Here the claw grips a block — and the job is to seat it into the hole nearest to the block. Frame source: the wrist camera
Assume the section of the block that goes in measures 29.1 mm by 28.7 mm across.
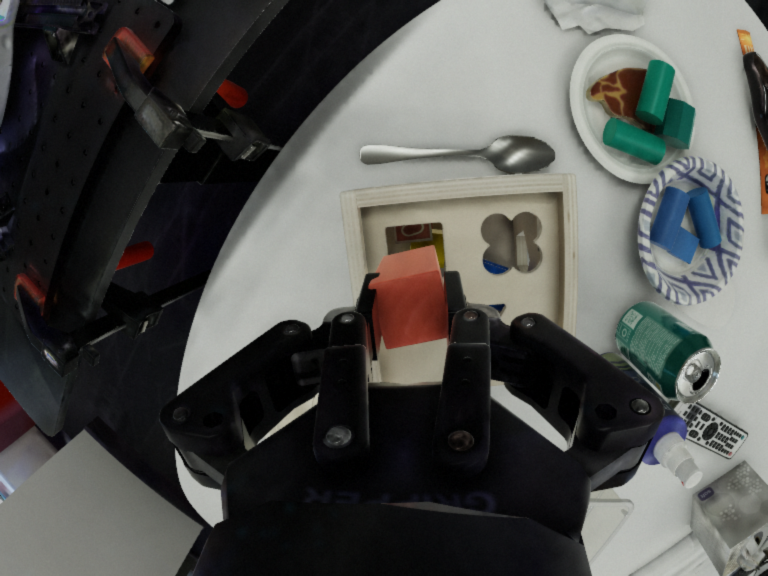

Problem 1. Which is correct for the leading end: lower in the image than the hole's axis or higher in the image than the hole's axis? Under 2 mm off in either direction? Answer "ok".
lower
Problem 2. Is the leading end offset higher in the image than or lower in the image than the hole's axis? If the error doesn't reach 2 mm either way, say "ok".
lower
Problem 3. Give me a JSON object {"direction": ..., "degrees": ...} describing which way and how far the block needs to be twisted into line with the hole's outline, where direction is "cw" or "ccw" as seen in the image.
{"direction": "cw", "degrees": 8.7}
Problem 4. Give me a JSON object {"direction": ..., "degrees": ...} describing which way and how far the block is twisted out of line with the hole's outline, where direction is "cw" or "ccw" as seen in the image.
{"direction": "ccw", "degrees": 8.7}
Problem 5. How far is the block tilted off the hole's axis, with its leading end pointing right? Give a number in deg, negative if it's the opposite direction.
1.5
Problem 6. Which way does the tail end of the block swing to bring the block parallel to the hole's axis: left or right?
right
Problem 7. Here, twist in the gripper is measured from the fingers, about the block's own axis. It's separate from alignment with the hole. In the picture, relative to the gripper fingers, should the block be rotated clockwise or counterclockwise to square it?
It should be rotated clockwise.
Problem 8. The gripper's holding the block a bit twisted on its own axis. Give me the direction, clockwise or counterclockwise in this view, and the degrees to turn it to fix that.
Clockwise, 11.2°
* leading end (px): (414, 275)
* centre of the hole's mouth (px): (416, 253)
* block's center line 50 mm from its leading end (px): (411, 303)
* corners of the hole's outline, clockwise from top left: (384, 227), (442, 222), (446, 278), (390, 283)
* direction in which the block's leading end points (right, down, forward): [0.10, -0.27, 0.96]
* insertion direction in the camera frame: [0.08, -0.27, 0.96]
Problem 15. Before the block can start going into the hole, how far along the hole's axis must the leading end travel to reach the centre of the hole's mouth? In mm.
Hard to tell when looking along the axis: roughly 17 to 42 mm. A side view would settle it.
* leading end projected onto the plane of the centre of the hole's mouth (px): (414, 265)
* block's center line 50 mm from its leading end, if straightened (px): (414, 303)
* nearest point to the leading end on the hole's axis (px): (416, 261)
